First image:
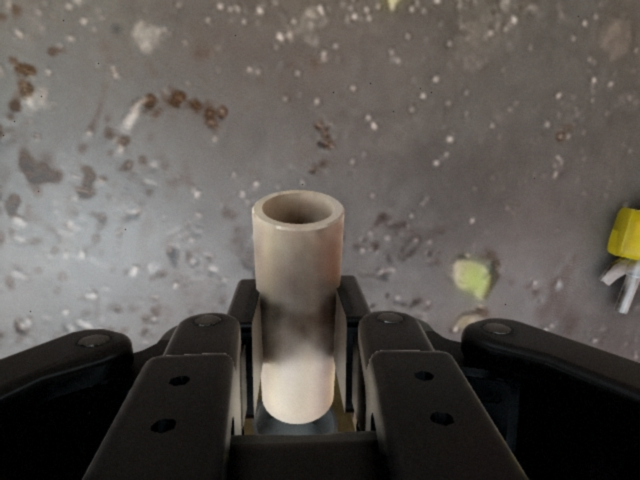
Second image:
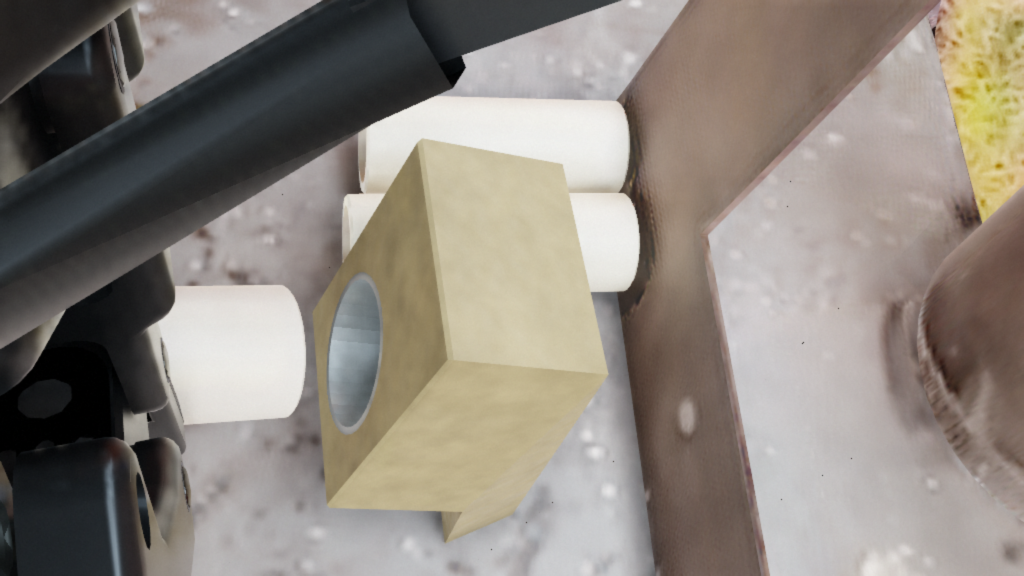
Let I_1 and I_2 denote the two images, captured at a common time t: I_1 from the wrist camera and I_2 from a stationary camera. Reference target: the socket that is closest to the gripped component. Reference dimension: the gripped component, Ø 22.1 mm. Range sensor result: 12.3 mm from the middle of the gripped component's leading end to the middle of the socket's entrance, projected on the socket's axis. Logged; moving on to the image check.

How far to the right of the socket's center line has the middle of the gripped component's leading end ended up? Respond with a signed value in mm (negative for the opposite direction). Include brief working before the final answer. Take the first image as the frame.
Leading end at [297, 394], socket at [295, 420]
Gap along the axis ≈ 12.3 mm
Pushed straight in, it lands at [292, 420]
Its miss has a component of 2.7 px to the left
Scale that way ≈ 3.08 px/mm
Offset = 2.7 / 3.08 = 0.9 mm
So: -0.9
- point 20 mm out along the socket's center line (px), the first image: [304, 377]
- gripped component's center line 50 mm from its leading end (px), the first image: [298, 257]
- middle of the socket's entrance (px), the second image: [353, 352]
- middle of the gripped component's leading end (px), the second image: [284, 351]
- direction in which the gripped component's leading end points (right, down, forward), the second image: [0.87, -0.01, 0.49]
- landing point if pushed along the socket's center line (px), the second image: [353, 357]
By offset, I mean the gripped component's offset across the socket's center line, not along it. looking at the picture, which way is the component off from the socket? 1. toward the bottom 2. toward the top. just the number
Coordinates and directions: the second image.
1
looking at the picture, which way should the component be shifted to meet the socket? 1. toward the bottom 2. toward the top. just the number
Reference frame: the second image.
2
